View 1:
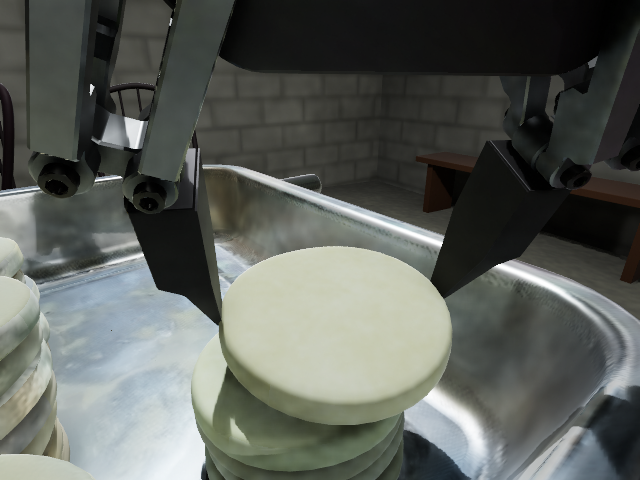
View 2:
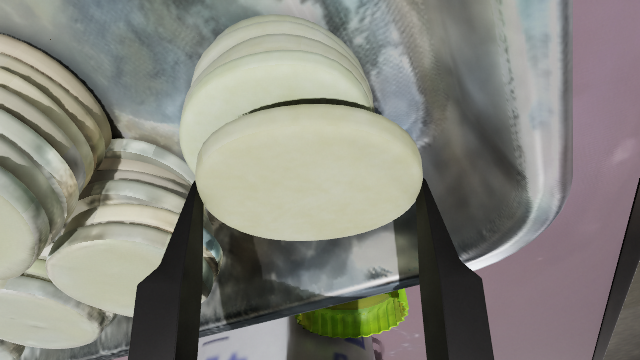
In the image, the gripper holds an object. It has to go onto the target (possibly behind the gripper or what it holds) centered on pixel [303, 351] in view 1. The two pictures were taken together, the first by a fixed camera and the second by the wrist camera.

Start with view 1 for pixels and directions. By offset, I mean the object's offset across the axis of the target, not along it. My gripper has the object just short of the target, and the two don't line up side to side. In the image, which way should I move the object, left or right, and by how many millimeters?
Left, 10.8 mm
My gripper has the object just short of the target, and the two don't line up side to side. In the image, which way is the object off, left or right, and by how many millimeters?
Right, 10.8 mm
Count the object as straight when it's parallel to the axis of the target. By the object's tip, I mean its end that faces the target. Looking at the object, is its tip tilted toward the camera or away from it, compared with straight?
away
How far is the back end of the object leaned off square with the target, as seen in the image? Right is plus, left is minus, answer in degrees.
3°
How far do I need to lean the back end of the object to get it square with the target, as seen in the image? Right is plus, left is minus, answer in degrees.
-3°
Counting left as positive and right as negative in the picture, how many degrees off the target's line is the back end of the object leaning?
-3°
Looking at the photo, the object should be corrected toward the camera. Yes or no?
Yes
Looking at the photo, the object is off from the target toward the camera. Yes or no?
No
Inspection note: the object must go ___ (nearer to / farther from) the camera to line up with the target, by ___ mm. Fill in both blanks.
Nearer to, 1.6 mm
